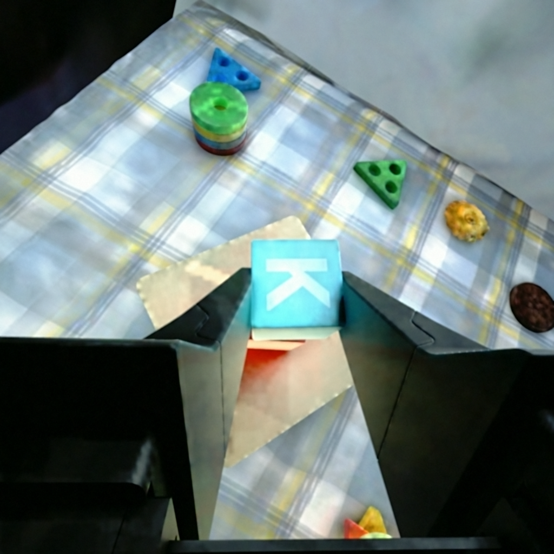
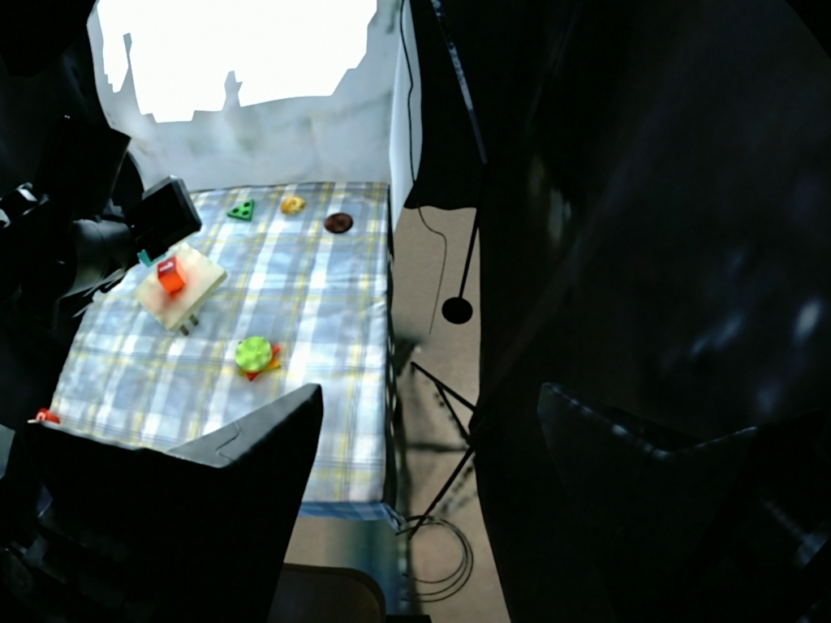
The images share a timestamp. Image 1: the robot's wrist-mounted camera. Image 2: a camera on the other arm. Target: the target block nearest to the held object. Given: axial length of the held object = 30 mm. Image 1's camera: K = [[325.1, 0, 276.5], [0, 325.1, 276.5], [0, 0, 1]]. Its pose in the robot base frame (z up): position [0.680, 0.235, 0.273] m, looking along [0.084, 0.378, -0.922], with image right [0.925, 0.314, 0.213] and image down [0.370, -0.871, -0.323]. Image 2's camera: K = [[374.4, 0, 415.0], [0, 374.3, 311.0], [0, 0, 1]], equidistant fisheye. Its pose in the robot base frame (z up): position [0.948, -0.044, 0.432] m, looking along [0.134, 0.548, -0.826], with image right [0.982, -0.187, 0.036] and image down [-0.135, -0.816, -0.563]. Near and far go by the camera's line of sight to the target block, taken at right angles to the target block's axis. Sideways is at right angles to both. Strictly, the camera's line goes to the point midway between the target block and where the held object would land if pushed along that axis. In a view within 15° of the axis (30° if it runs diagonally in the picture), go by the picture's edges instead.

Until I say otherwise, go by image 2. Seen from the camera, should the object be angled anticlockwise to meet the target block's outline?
No
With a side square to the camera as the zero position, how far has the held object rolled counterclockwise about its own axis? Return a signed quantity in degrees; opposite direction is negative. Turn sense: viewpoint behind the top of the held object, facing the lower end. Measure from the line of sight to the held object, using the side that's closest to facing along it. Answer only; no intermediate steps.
-23
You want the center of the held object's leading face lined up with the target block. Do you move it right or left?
right
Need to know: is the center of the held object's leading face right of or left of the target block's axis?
left
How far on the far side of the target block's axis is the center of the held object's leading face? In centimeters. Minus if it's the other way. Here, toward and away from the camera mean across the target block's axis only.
-0.27
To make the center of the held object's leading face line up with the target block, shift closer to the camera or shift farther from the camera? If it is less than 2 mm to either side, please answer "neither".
farther
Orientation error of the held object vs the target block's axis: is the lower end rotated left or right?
right
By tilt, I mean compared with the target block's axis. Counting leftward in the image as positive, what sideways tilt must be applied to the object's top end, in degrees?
-9°
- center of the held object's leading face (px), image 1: [288, 303]
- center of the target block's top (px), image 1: [277, 310]
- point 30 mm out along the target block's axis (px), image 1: [293, 293]
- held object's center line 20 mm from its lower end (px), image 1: [293, 289]
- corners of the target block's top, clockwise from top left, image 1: [248, 279], [306, 284], [306, 343], [244, 339]
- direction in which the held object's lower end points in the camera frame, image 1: [-0.06, 0.31, 0.95]
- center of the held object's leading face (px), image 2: [156, 254]
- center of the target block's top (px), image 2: [166, 267]
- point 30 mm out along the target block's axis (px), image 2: [156, 251]
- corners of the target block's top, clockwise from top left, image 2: [156, 263], [175, 255], [176, 270], [157, 279]
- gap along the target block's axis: 2.72 cm
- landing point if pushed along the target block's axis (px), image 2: [165, 269]
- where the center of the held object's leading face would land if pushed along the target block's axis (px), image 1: [274, 317]
